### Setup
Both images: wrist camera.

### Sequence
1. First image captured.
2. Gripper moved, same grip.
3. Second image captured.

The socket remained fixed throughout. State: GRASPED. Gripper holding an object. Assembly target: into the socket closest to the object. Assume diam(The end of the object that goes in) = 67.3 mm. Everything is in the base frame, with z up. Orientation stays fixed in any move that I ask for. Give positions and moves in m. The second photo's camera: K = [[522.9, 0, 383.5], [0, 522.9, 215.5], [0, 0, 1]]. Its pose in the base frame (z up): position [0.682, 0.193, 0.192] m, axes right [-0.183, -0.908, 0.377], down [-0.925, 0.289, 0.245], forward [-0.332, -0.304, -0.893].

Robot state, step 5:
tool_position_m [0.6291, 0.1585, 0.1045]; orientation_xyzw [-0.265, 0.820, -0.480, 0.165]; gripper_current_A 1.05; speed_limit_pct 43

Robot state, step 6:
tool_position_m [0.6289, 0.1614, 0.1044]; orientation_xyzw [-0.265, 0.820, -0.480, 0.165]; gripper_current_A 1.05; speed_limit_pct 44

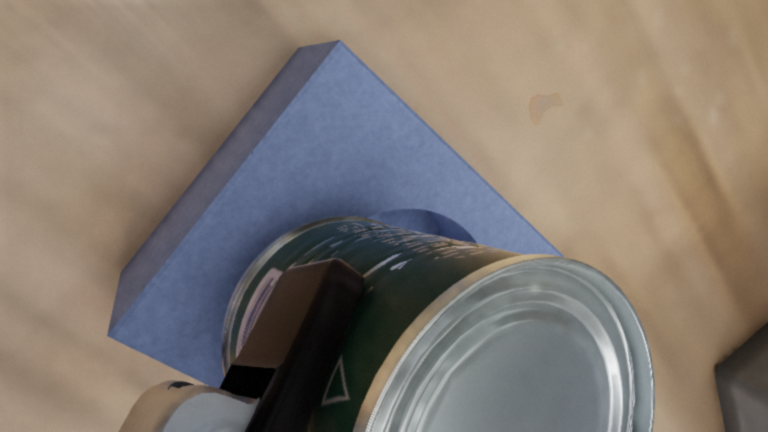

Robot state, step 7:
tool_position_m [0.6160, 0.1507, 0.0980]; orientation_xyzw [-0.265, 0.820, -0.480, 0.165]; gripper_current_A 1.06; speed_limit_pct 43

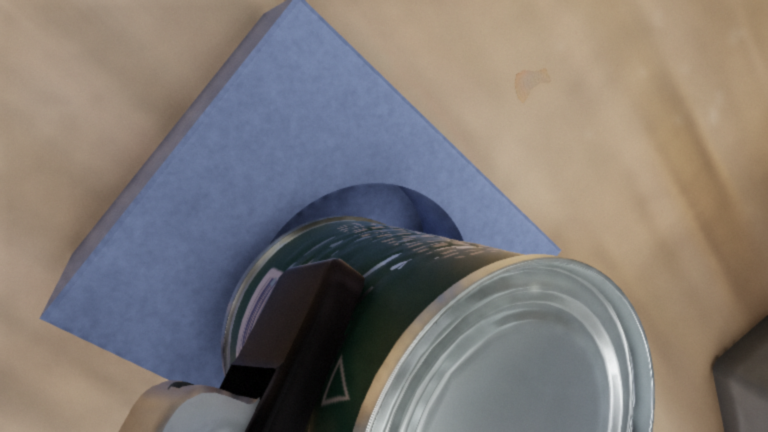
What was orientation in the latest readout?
[-0.265, 0.820, -0.480, 0.165]
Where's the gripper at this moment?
[0.6160, 0.1507, 0.0980]
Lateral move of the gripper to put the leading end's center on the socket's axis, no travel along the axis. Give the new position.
[0.6183, 0.1378, 0.0980]
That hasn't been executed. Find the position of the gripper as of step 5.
[0.6291, 0.1585, 0.1045]
